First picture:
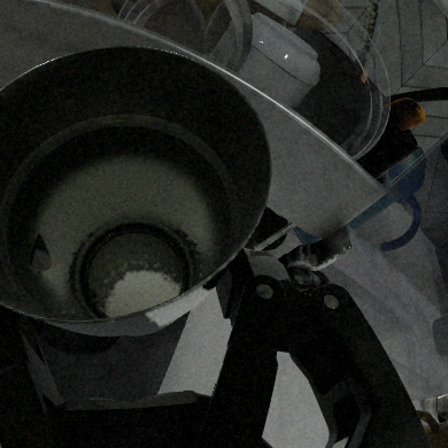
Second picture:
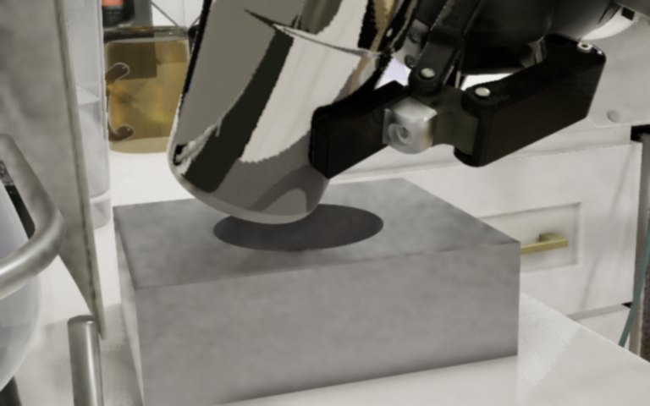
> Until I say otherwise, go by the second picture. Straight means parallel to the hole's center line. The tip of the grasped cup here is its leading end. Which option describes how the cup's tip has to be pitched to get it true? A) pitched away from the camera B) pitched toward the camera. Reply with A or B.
B

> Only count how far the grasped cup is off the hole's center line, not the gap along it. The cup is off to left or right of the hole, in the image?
Left

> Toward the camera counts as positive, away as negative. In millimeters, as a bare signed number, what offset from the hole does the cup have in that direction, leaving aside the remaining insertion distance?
-15

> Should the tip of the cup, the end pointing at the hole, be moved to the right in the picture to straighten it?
Yes
